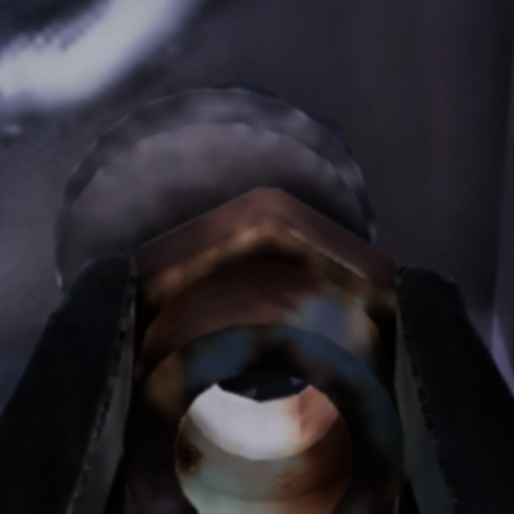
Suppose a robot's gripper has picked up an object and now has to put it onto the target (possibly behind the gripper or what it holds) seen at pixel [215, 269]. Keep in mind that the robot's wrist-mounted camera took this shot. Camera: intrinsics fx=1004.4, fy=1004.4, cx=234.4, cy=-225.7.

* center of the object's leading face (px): (262, 324)
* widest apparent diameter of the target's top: 314 px
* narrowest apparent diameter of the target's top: 271 px
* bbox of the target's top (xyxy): [57, 128, 370, 401]
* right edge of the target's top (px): (374, 261)
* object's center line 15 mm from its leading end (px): (263, 446)
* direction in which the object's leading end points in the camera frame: [0.03, -0.09, 1.00]
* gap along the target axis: 2.9 mm
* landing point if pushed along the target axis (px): (261, 302)
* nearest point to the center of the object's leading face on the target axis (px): (215, 291)
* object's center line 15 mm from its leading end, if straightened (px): (273, 466)
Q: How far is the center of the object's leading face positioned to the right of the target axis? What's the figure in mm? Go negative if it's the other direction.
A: 4.2
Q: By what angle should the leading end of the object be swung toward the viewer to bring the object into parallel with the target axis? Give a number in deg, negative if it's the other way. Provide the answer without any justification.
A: 7
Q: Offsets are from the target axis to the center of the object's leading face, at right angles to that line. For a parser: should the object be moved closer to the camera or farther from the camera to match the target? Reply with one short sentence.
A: It should be moved closer to the camera.
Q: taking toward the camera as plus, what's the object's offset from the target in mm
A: -3.8 mm
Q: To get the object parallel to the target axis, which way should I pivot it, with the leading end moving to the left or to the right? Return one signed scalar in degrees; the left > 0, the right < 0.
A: 3
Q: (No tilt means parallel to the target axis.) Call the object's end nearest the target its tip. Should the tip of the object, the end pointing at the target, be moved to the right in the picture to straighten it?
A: No
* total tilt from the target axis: 8°
